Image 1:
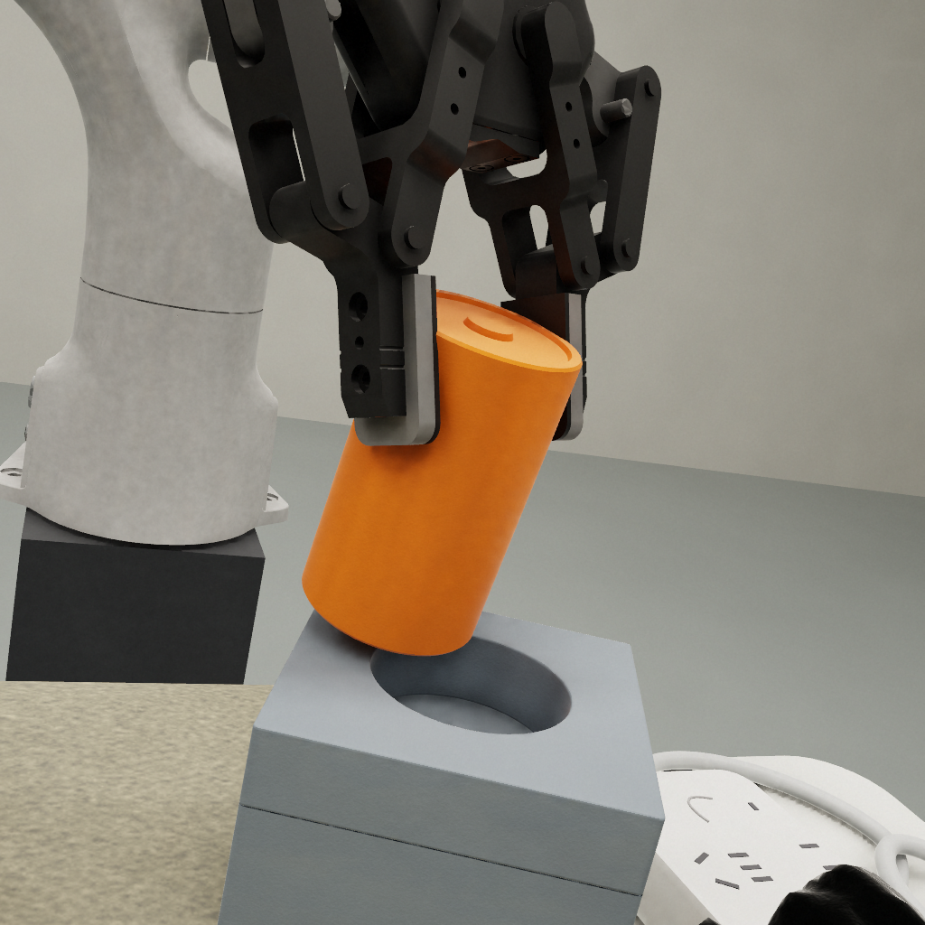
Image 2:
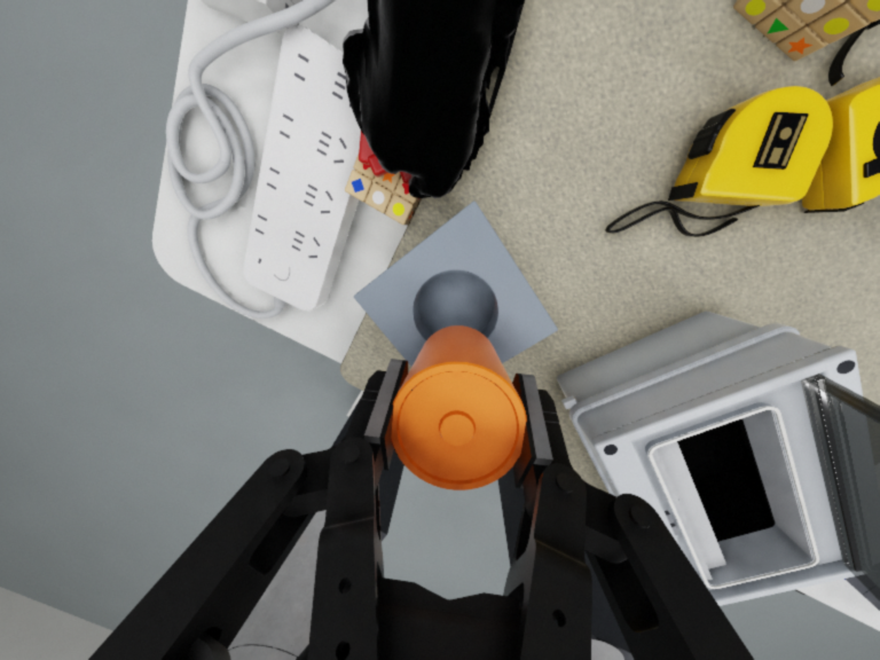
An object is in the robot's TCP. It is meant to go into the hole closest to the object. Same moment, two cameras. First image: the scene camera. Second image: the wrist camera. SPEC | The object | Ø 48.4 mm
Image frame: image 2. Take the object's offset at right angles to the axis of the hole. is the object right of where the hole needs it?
yes
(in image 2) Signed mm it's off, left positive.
-3.2 mm
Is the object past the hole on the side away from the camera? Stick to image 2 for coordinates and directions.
Yes
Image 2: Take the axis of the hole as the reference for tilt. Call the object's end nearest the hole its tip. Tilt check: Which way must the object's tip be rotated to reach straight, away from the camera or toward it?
The tip must be rotated 10° toward the camera.
